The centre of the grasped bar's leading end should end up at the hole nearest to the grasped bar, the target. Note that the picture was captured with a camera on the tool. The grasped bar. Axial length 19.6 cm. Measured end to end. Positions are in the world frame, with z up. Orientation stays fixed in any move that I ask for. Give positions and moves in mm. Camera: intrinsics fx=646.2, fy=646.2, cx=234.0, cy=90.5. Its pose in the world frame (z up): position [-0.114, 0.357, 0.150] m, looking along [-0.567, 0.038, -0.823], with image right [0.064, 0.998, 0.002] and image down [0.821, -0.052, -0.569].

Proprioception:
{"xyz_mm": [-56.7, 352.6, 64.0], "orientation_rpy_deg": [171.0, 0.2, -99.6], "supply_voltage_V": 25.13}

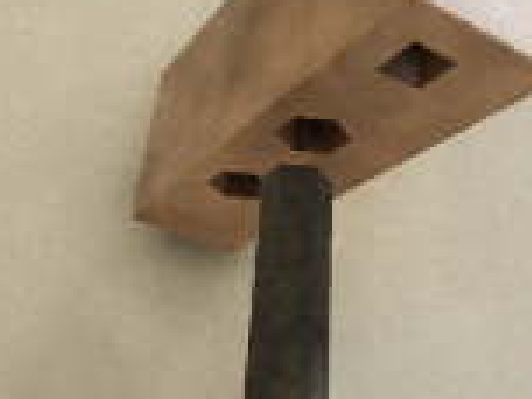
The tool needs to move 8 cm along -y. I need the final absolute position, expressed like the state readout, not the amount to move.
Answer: [-56.7, 272.6, 64.0]
